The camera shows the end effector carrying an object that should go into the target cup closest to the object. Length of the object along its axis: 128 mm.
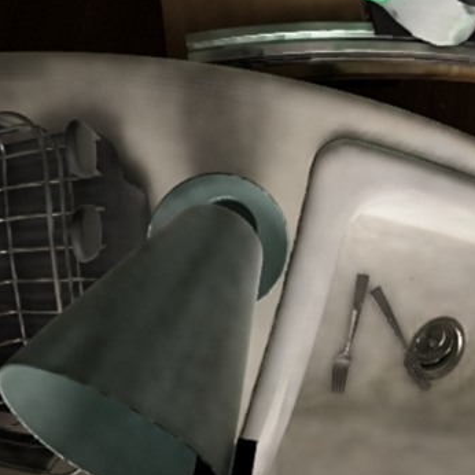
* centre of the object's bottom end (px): [213, 247]
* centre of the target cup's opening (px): [217, 245]
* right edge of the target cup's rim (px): [287, 246]
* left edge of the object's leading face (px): [167, 240]
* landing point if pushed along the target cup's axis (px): [216, 243]
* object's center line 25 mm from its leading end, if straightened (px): [208, 252]
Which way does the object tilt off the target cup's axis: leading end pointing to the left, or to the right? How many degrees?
13° right
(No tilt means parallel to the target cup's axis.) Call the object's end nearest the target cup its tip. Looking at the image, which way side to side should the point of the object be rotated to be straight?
Left
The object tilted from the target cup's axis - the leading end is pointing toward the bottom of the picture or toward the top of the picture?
up
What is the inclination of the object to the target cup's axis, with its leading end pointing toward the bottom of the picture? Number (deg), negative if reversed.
-26
